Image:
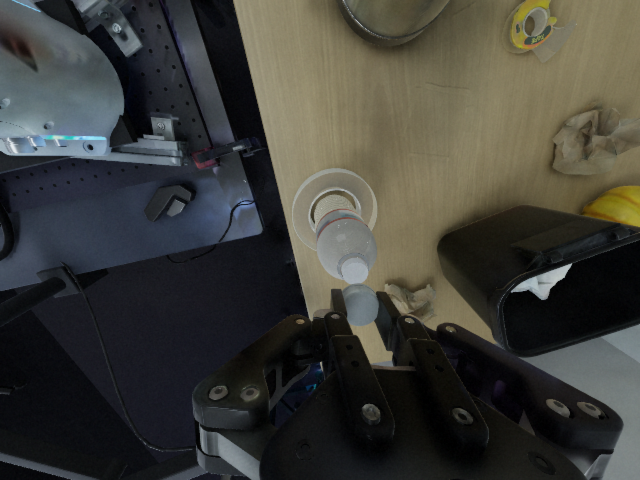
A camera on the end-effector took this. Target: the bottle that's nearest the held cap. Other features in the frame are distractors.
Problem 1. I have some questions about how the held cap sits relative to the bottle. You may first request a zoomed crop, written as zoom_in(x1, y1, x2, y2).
zoom_in(310, 230, 410, 330)
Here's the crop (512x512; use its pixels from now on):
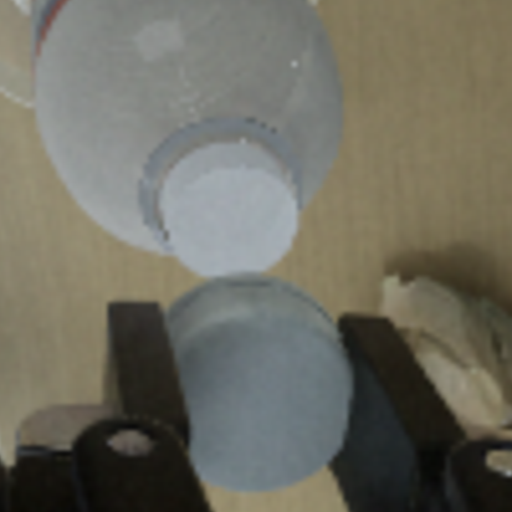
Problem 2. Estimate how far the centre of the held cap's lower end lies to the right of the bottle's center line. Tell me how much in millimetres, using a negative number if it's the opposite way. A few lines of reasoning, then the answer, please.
Leading end at (244, 364), bottle at (233, 225)
Gap along the axis ≈ 34.2 mm
Pushed straight on, it lands at (204, 236)
Its miss has a component of 30.7 px to the left
Scale that way ≈ 5.96 px/mm
Offset = 30.7 / 5.96 = 5.2 mm
=> -5.2
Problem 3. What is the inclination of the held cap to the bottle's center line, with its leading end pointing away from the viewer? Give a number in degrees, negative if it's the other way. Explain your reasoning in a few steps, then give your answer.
If it were straight, the held cap would be seen about 39° from end-on
It's seen about 29° from end-on
Its rear end leans 39 - 29 = 10° toward the viewer, so its leading end points away from the viewer
=> 10
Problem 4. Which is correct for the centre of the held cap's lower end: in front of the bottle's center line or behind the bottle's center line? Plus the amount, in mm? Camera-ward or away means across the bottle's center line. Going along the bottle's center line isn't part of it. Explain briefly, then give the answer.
Leading end at (244, 364), bottle at (233, 225)
Gap along the axis ≈ 34.2 mm
Pushed straight on, it lands at (204, 236)
Its miss has a component of 2.0 px away from the viewer
Scale that way ≈ 5.07 px/mm
Offset = 2.0 / 5.07 = 0.4 mm
=> 0.4 mm behind
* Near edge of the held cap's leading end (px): (214, 276)
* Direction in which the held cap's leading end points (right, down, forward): [0.01, -0.22, 0.97]
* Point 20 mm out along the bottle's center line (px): (257, 293)
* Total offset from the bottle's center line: 5.2 mm
